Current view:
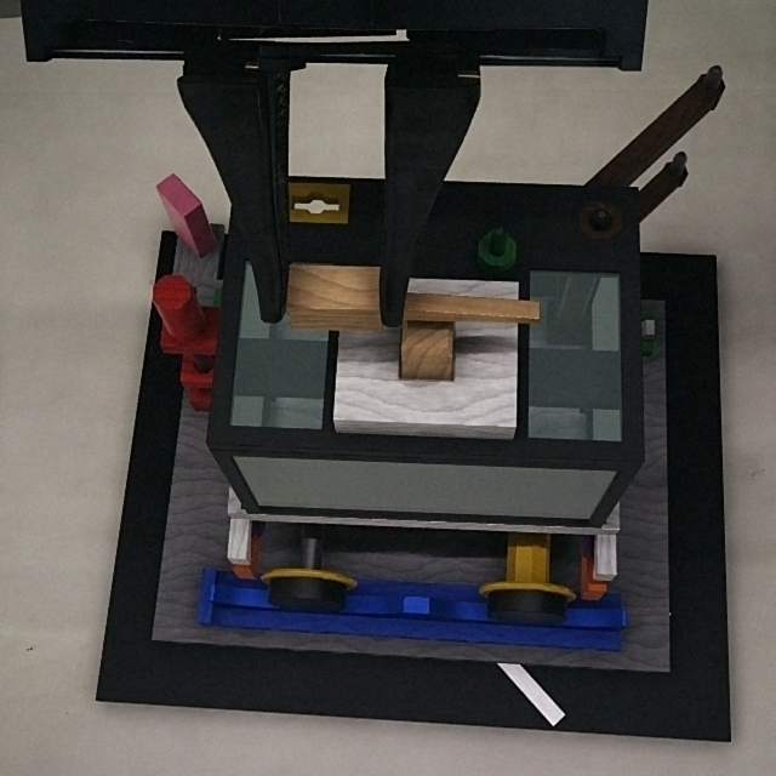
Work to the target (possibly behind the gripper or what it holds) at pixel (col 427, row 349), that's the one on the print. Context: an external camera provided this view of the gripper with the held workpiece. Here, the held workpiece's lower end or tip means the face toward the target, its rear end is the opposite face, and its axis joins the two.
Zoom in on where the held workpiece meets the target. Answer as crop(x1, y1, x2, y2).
crop(210, 190, 590, 570)
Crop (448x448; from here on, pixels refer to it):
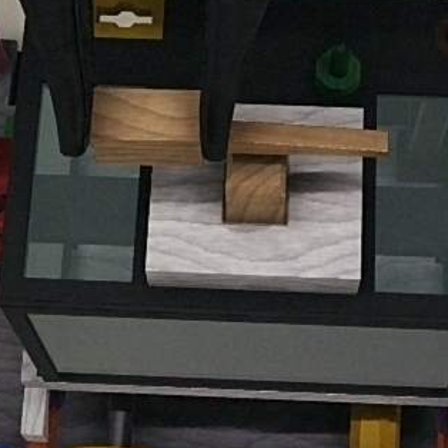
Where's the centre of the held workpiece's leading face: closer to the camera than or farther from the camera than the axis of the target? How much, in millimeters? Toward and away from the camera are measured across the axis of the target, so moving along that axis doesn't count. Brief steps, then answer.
Lower end at [242, 143], target at [256, 187]
Gap along the axis ≈ 31.6 mm
Pushed straight on, it lands at [243, 187]
Its miss has a component of 0.7 px farther from the camera
Scale that way ≈ 3.29 px/mm
Offset = 0.7 / 3.29 = 0.2 mm
=> farther, 0.2 mm
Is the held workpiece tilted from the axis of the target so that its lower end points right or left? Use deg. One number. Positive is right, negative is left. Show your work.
Lower end at [242, 143]
10 mm back along its center line: [242, 128]
If it were straight, that would be at [241, 127]
The difference has a component of 0.4 px right
At about 3.91 px/mm, that's 0.4 / 3.91 = 0.1 mm
Its rear end leans asin(0.1 / 10) = 1° that way, so its lower end points left
=> -1
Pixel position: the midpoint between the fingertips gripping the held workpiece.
[146, 141]
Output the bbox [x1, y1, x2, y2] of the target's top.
[143, 99, 364, 280]
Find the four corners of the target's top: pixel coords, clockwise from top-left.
[156, 99], [364, 106], [362, 280], [143, 271]
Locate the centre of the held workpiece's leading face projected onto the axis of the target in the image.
[256, 143]
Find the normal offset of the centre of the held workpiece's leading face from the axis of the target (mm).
3.8 mm
